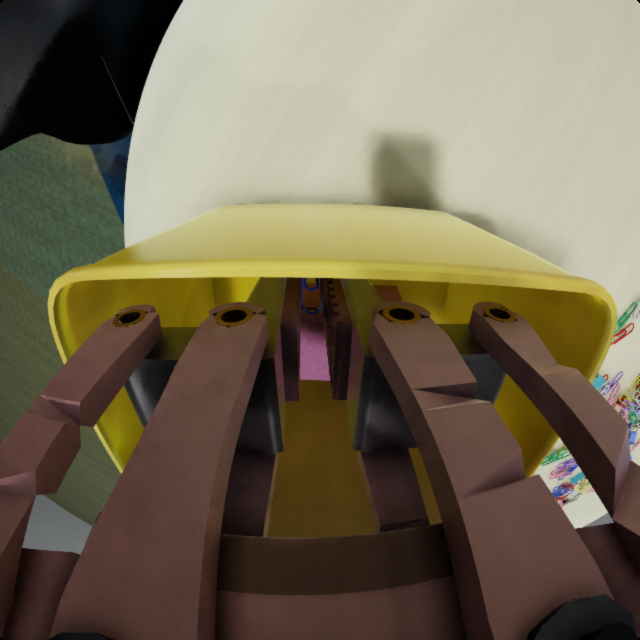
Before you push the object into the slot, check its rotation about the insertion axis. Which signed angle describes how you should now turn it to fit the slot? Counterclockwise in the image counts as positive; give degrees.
+15.7°
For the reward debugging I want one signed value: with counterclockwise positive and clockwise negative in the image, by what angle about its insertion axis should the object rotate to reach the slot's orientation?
15.7°
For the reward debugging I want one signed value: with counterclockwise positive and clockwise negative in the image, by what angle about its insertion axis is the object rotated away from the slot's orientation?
-15.7°
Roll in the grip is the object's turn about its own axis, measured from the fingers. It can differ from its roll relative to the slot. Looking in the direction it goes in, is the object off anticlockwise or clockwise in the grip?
clockwise
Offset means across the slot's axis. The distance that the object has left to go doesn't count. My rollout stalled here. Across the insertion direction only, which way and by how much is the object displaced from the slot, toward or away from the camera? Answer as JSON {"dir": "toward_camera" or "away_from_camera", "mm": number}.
{"dir": "toward_camera", "mm": 7}
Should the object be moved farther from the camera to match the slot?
Yes
